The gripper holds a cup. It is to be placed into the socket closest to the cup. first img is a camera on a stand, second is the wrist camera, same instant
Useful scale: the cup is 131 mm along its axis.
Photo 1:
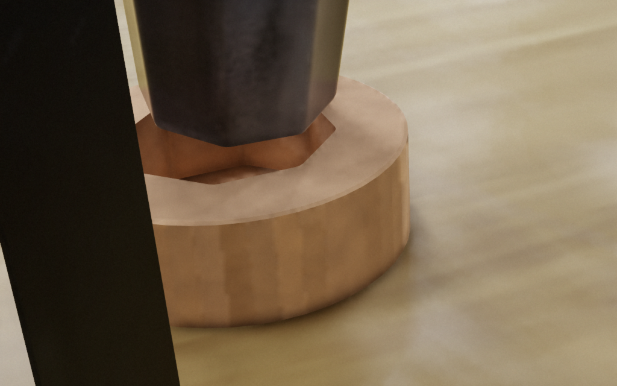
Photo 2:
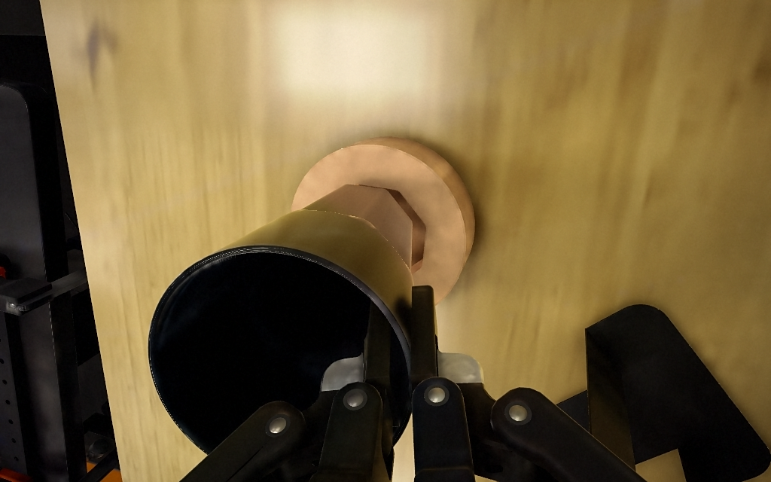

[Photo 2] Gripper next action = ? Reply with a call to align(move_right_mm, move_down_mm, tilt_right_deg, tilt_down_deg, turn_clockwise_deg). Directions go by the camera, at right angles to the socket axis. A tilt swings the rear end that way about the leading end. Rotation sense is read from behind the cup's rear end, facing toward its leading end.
align(2.9, 5.3, -10, 0, 0)
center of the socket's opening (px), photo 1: [226, 133]
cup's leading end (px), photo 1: [237, 94]
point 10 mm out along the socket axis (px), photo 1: [222, 99]
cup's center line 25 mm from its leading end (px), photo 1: [235, 11]
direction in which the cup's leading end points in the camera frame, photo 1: [-0.01, 0.80, 0.60]
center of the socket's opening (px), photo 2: [373, 237]
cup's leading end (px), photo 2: [362, 233]
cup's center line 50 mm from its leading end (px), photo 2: [340, 269]
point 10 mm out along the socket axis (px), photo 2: [366, 244]
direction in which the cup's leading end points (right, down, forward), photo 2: [0.14, -0.32, 0.94]
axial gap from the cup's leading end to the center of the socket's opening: 9.2 mm
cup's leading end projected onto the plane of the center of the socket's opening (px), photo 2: [368, 227]
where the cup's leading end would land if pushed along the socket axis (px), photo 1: [240, 125]

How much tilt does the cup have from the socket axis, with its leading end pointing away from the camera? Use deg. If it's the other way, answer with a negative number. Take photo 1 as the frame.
9
